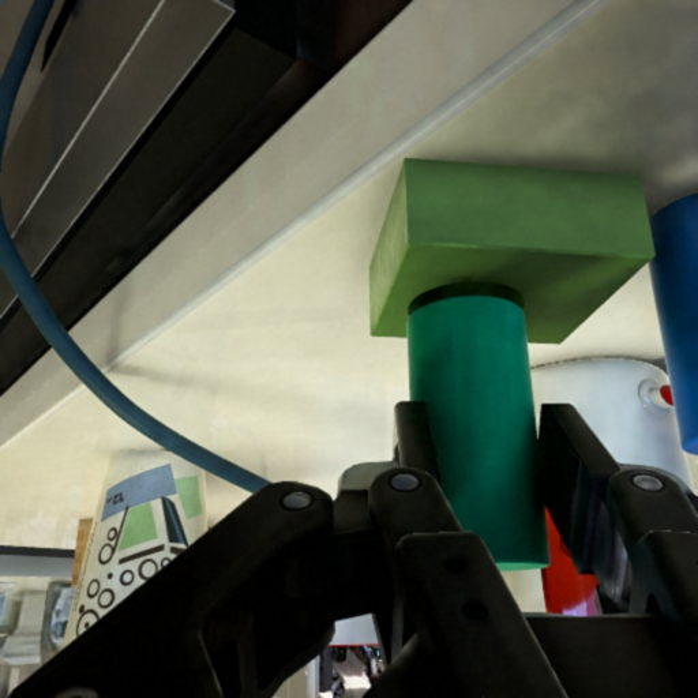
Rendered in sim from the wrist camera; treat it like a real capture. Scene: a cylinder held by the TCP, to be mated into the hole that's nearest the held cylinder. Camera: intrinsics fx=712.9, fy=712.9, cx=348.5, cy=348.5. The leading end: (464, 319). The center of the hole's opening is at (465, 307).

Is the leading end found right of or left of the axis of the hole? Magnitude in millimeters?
left, 0.4 mm
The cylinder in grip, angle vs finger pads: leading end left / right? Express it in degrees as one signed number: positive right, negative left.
-1
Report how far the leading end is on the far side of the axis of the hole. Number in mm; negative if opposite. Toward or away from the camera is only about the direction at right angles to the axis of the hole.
-5.1
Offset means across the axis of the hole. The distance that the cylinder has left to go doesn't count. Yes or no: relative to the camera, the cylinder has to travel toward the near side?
No
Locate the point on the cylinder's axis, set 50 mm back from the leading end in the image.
(479, 519)
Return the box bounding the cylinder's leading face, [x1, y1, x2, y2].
[406, 294, 524, 340]
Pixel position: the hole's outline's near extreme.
(463, 282)
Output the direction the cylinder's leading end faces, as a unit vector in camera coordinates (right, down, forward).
[-0.01, -0.93, 0.36]
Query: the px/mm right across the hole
3.8
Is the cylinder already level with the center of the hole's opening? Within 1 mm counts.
no
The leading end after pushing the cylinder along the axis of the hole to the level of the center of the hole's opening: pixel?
(463, 299)
